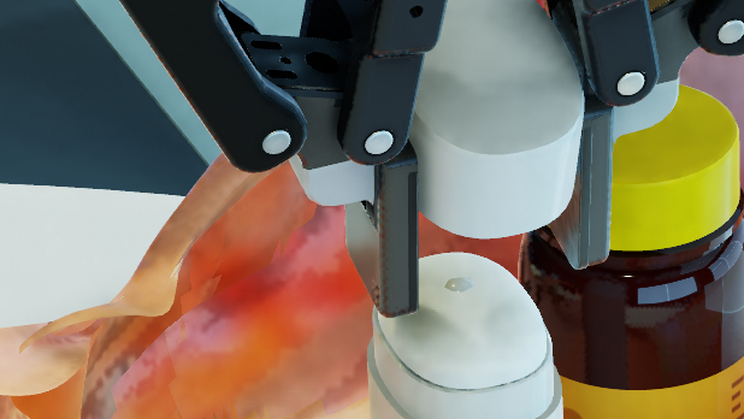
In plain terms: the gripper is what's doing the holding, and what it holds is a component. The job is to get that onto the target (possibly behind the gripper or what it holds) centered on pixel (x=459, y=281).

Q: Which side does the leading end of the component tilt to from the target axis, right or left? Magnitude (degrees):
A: left, 6 deg

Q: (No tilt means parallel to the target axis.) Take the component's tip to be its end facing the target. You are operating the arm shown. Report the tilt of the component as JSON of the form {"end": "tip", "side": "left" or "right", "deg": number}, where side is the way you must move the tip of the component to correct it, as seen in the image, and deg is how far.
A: {"end": "tip", "side": "right", "deg": 6}

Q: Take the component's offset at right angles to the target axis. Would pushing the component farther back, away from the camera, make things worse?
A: No

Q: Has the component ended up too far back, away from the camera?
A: No

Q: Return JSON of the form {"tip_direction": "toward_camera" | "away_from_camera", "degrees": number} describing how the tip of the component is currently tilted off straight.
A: {"tip_direction": "away_from_camera", "degrees": 17}

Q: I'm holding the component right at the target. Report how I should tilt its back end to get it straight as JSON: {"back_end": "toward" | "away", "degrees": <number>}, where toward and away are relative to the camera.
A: {"back_end": "away", "degrees": 17}
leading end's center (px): [472, 143]
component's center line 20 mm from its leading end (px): [481, 63]
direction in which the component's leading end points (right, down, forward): [-0.07, 0.65, 0.76]
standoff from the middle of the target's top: 29.9 mm
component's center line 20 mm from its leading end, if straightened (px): [468, 42]
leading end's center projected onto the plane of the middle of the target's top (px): [479, 290]
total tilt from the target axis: 18 deg
